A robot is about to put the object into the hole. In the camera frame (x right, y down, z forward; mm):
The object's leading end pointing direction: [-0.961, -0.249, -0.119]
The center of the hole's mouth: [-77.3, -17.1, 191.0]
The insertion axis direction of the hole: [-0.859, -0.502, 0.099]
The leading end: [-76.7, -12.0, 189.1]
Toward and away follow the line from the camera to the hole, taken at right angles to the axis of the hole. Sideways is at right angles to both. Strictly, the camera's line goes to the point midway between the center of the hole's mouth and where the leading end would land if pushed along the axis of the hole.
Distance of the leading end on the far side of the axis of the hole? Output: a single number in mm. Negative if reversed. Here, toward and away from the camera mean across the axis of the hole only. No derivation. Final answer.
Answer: -1.0

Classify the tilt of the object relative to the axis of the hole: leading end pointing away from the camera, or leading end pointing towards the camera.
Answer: Towards

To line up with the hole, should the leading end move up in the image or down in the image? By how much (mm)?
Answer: Up, 4.3 mm

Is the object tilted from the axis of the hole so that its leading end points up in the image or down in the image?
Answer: Down
